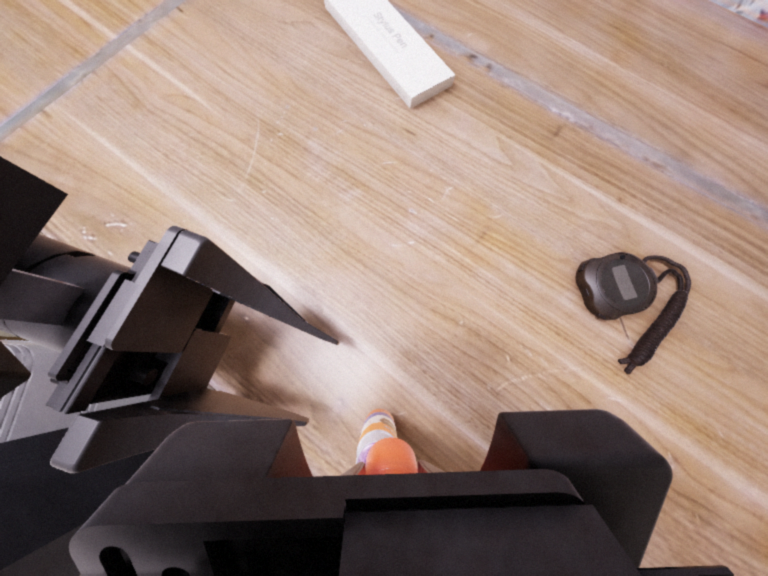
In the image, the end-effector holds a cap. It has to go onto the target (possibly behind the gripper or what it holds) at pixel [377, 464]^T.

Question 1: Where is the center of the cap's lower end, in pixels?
x=390, y=462

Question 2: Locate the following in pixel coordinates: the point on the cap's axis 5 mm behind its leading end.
x=391, y=468

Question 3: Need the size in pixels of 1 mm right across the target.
1.8

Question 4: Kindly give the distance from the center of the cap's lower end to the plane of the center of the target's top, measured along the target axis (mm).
5 mm

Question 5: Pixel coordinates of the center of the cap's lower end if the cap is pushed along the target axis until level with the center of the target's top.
x=390, y=459

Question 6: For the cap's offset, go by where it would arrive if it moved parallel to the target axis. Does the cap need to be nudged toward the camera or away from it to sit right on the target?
Away from it

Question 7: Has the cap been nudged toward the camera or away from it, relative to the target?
Toward it

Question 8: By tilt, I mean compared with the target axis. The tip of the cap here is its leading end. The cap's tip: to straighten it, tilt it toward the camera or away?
Away, by 12.8°.

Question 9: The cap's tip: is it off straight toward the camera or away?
Toward, by 12.8°.

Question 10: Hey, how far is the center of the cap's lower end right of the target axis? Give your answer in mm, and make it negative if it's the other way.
7

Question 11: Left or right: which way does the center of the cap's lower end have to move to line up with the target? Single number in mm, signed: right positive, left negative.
-7

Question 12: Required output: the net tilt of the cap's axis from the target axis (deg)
12.8°
